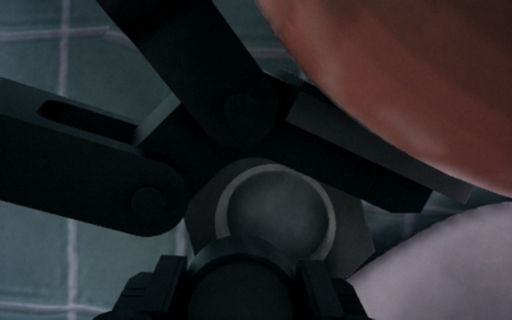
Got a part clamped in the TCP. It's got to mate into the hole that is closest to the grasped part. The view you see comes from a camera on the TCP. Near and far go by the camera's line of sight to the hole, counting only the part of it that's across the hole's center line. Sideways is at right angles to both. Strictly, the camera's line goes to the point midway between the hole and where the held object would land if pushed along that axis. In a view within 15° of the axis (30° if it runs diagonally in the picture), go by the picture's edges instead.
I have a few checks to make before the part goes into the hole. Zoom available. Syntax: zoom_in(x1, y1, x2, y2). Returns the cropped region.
zoom_in(90, 30, 380, 320)
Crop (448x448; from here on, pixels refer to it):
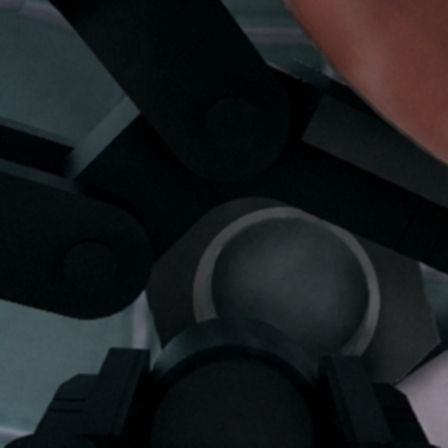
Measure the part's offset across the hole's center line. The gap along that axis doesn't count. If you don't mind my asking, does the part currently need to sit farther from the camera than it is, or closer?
closer
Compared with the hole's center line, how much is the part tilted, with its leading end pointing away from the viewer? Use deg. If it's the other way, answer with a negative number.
-1
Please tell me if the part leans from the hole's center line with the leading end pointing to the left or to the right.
Left
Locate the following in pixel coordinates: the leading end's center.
x=232, y=397
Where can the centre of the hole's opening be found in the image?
x=285, y=300
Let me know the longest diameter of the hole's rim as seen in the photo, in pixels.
168 px
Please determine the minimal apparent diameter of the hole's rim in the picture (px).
162 px
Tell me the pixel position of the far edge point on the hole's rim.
x=254, y=374
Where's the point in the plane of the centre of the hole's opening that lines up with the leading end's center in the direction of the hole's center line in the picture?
x=240, y=379
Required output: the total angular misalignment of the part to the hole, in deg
9 deg
